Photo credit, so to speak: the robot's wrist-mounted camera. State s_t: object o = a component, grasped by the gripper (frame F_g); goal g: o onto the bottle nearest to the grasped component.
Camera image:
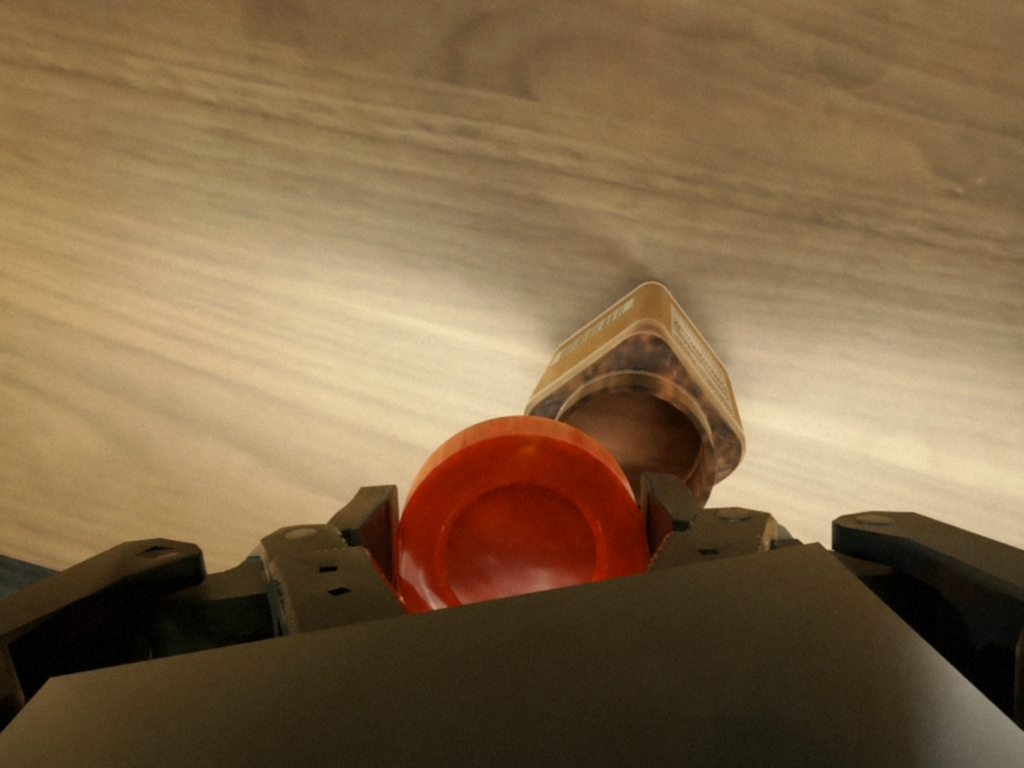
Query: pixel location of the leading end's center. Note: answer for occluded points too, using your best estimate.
(520, 531)

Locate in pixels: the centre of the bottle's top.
(628, 467)

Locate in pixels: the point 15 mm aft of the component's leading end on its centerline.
(521, 558)

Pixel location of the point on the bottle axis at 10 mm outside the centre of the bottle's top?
(626, 483)

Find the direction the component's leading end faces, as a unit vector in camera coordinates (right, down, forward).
[0.00, -0.15, 0.99]

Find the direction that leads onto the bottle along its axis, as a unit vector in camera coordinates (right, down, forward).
[0.16, -0.24, 0.96]

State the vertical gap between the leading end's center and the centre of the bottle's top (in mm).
32.8 mm

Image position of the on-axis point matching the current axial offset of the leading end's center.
(620, 526)

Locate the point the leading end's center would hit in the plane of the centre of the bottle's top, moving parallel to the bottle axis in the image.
(542, 472)

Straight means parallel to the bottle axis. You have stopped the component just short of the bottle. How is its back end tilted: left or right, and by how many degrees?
Right, 8°

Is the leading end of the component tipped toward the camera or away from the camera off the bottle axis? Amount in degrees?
Away, 8 degrees

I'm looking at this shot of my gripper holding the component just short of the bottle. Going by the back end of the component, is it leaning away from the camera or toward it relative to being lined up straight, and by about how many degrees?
Toward the camera, 8°

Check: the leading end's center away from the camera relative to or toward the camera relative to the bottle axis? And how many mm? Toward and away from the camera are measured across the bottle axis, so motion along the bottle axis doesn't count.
Away, 6.3 mm

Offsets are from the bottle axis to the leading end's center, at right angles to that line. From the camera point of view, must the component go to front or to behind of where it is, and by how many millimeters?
To front, 6.3 mm
